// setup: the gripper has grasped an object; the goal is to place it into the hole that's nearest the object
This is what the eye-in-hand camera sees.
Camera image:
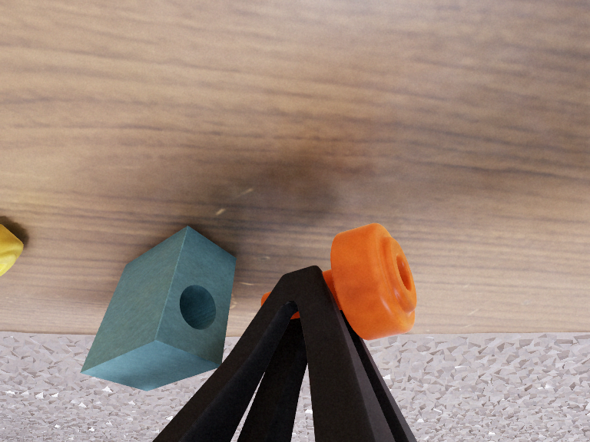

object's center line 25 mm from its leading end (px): (329, 290)
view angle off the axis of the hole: 44°
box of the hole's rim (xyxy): [179, 285, 215, 329]
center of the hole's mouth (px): (198, 306)
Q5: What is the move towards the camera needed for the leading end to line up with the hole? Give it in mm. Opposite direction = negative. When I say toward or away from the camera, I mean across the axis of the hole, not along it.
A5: 1
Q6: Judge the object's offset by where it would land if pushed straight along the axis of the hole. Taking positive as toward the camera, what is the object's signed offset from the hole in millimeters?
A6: -1 mm
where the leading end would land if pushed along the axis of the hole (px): (209, 330)
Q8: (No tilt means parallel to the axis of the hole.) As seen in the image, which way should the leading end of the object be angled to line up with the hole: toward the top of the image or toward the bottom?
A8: bottom
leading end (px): (268, 306)
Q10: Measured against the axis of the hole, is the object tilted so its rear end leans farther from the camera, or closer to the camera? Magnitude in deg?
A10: 1° closer
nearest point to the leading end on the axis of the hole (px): (256, 280)
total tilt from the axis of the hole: 6°
